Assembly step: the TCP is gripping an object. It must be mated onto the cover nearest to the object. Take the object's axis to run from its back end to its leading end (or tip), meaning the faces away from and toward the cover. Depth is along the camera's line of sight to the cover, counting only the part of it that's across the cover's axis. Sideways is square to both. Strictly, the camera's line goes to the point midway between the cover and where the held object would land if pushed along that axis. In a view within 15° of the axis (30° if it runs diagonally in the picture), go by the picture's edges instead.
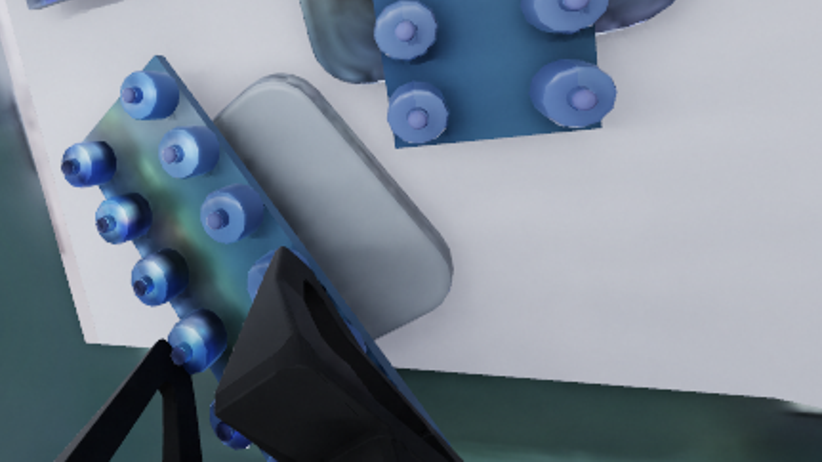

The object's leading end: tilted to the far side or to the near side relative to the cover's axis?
Far side
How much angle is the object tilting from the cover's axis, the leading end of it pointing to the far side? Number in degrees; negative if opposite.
5
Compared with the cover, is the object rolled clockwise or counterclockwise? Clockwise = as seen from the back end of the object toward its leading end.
Counterclockwise
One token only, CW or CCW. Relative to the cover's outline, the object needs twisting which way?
CW
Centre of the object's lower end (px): (231, 266)
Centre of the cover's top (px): (267, 248)
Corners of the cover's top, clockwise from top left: (108, 214), (278, 61), (473, 293), (258, 400)
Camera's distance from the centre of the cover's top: 20.8 cm
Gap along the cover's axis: 24 mm
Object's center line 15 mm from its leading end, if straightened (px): (217, 288)
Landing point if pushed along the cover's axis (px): (251, 237)
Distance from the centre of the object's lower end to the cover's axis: 8 mm
